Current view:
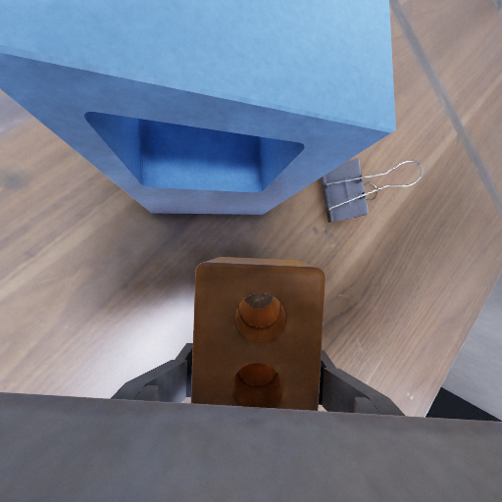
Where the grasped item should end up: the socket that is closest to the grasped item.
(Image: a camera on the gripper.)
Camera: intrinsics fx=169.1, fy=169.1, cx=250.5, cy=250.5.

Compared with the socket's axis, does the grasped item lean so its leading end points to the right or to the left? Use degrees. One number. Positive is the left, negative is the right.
-5

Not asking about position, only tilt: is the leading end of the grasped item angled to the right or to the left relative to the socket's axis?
right

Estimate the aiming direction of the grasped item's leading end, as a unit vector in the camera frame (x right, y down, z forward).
[0.04, -1.00, -0.03]

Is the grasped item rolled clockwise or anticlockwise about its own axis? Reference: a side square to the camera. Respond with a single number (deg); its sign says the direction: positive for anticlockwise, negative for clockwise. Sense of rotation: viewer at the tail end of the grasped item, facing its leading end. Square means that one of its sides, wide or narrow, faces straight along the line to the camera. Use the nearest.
-2

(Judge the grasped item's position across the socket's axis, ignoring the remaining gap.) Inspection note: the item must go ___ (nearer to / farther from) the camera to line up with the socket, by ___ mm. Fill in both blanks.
Nearer to, 21.0 mm

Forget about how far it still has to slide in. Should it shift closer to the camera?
Yes

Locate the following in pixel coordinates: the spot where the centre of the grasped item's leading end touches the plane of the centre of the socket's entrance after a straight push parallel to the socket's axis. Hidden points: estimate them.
(255, 188)

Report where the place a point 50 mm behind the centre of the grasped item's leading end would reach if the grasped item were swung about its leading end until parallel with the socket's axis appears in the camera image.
(264, 357)

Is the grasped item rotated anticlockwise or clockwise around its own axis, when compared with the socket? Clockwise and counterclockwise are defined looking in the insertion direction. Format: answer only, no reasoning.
anticlockwise

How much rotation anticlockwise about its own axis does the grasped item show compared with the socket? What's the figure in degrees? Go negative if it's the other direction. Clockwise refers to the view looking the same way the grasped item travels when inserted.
18

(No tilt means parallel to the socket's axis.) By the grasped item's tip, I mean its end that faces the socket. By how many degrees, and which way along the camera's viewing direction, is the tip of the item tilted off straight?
2° toward the camera

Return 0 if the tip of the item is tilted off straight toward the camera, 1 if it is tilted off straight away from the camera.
0

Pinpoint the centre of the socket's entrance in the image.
(209, 169)

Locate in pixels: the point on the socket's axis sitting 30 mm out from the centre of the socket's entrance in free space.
(214, 247)

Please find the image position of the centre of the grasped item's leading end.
(259, 260)

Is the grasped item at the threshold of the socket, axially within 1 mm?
no

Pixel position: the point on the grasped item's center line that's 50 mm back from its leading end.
(254, 355)
